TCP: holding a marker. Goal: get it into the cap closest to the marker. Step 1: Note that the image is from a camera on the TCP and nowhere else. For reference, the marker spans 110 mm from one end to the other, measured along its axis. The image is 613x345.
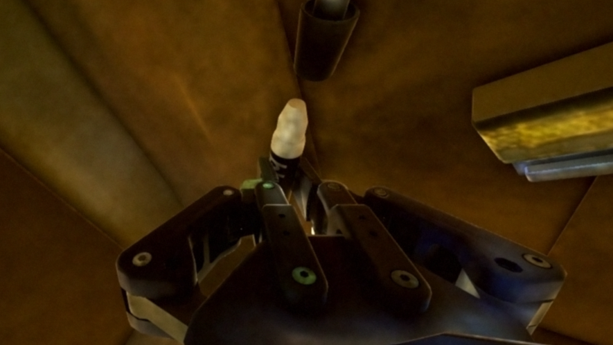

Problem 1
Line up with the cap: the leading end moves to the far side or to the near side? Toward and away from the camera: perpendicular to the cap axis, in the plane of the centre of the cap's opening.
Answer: near side
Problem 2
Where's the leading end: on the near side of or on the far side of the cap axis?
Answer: far side
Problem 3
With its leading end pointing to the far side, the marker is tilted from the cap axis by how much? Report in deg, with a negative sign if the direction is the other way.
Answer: +6
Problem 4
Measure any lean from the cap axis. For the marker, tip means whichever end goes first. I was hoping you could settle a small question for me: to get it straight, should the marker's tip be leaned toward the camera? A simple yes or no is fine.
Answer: Yes
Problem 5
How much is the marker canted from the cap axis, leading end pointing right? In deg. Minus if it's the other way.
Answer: -1
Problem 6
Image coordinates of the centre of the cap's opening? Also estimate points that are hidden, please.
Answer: (313,69)
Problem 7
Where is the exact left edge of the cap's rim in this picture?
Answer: (294,65)
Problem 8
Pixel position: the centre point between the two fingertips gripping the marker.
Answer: (280,170)
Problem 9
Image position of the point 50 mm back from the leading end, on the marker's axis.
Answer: (281,172)
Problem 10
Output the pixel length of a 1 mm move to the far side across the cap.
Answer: 1.5
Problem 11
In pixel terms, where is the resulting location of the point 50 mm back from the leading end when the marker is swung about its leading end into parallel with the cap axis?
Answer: (281,165)
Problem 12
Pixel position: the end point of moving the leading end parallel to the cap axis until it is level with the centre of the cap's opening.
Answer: (306,63)
